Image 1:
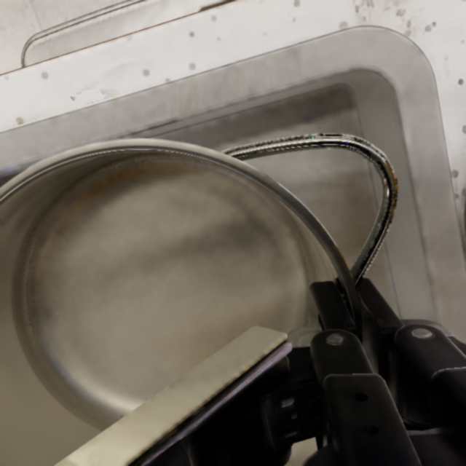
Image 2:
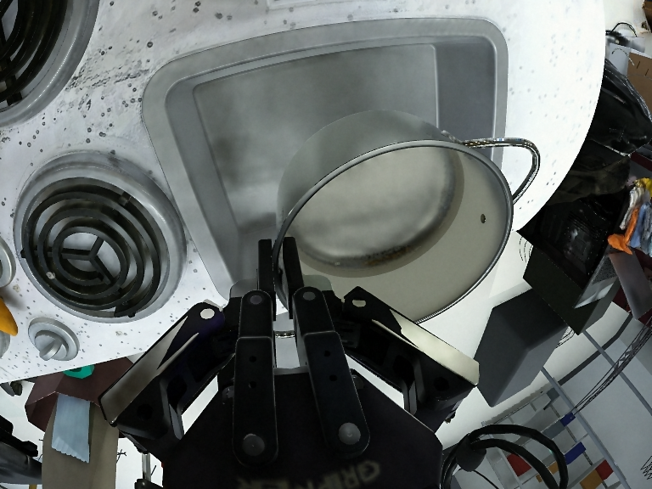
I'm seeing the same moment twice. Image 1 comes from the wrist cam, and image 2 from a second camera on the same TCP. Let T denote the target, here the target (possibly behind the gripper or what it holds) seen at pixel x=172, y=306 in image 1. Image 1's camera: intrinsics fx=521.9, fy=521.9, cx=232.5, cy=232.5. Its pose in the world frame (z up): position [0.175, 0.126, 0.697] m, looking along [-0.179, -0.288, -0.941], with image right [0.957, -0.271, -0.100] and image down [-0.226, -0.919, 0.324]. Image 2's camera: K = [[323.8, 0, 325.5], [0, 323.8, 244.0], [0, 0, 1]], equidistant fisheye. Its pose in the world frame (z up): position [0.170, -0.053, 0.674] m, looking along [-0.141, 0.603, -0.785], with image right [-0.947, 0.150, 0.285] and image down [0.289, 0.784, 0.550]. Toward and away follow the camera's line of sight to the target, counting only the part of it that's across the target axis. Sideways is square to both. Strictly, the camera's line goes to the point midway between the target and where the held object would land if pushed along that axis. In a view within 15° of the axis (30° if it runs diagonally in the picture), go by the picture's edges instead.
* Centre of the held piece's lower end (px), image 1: (171, 294)
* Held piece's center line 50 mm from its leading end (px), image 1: (153, 344)
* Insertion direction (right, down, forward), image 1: [0.10, -0.32, 0.94]
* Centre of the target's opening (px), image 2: (368, 161)
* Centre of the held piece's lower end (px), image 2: (369, 195)
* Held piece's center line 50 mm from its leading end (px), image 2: (395, 247)
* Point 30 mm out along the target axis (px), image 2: (388, 179)
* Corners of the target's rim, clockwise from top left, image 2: (159, 88), (496, 37), (485, 216), (239, 295)
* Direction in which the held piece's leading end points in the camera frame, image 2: [-0.17, -0.65, 0.74]
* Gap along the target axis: 0.0194 m
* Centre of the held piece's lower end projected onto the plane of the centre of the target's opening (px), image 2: (358, 182)
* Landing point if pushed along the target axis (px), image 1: (180, 275)
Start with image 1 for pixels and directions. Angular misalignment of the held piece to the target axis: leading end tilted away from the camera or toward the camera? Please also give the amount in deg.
Away, 9.1°
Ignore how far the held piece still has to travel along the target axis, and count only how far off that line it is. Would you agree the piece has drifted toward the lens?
Yes
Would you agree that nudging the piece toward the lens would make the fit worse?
Yes
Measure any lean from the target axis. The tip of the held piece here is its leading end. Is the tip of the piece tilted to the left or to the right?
The tip is tilted to the left.
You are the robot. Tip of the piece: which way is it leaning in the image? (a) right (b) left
b
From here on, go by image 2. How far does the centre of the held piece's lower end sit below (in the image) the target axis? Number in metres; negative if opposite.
0.0149
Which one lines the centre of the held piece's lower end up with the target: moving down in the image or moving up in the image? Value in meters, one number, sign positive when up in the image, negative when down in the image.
0.0149
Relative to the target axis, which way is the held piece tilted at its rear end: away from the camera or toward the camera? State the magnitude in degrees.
Toward, 0.1°
